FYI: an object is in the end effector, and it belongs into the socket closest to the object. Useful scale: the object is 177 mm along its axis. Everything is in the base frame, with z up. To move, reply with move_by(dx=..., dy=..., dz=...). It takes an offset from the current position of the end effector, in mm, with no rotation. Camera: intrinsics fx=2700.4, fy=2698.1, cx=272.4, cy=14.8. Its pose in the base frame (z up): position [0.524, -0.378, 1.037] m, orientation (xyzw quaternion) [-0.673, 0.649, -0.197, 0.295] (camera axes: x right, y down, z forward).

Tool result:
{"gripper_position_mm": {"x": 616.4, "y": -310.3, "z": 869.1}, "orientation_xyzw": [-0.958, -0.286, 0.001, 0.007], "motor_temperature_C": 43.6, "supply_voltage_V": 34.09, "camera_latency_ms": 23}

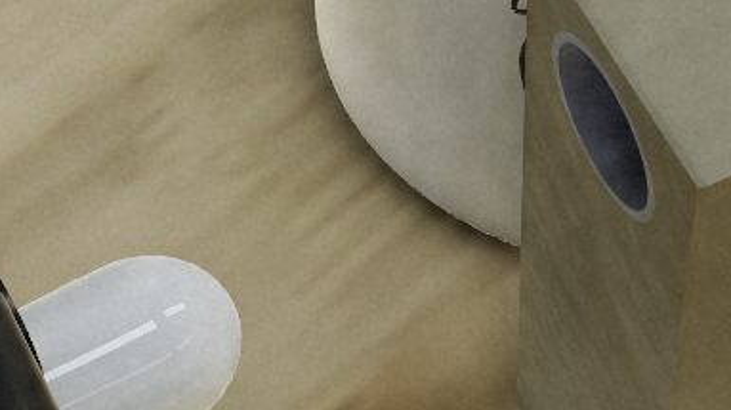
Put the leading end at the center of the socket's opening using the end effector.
move_by(dx=14.8, dy=-27.7, dz=2.4)
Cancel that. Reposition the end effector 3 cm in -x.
move_by(dx=-30.0, dy=0.0, dz=0.0)
